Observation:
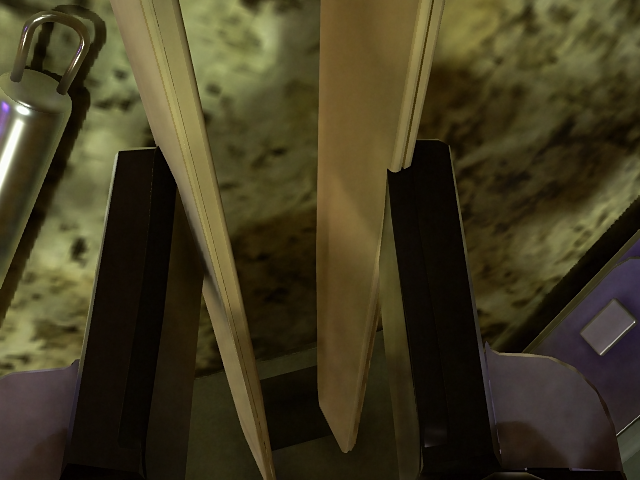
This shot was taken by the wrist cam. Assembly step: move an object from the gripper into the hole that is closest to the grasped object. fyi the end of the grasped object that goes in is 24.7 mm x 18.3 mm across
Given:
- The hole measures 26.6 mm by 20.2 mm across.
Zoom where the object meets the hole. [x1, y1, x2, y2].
[130, 230, 380, 480]
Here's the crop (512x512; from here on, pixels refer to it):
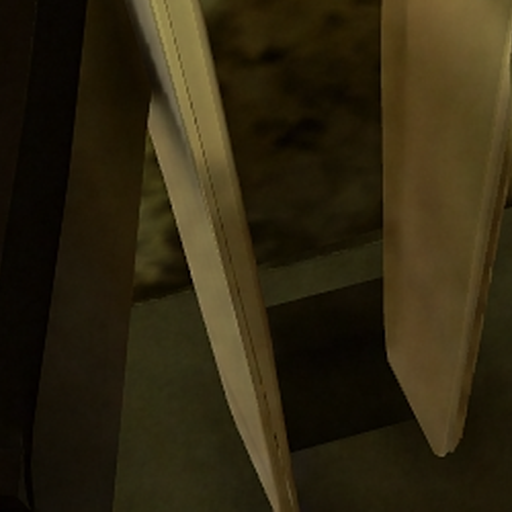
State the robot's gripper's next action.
Tilt the object's back end 5° toward the bottom of the picture, pivoting on its leading end. Twist it 11° clockwise, as seen from its back end. Shift the object 1.3 mm left and 11.0 mm toward the top of the picture. Then slide it straight in.
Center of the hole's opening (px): (337, 362)
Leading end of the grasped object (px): (345, 438)
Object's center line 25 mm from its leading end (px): (341, 387)
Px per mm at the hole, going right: 7.2
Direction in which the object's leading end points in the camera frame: [-0.01, 0.48, 0.88]
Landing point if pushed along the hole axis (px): (345, 444)
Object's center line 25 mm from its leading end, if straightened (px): (343, 405)
